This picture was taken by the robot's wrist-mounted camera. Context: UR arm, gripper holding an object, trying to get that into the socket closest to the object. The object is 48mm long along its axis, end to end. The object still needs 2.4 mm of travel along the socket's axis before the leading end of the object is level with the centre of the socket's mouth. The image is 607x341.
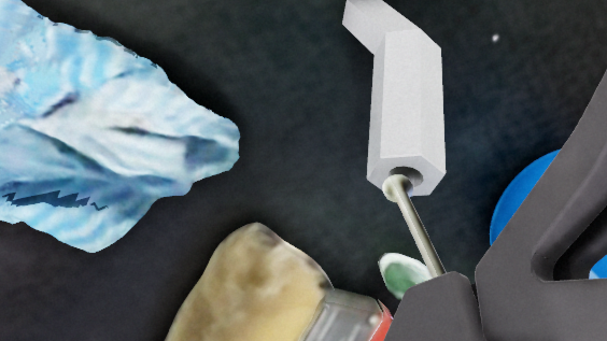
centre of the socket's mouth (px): [405, 177]
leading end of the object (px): [397, 186]
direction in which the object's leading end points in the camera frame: [-0.23, -0.45, 0.86]
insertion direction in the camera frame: [0.05, -0.71, 0.70]
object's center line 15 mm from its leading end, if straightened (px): [395, 242]
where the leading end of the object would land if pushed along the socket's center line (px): [397, 178]
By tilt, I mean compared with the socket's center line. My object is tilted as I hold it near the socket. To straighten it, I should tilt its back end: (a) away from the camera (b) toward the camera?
a
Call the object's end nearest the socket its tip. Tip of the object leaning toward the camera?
No
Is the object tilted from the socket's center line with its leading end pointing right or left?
left
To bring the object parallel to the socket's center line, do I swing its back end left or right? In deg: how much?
16.2° left
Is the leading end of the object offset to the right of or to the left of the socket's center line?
left
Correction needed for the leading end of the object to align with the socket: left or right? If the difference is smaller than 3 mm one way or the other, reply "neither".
neither
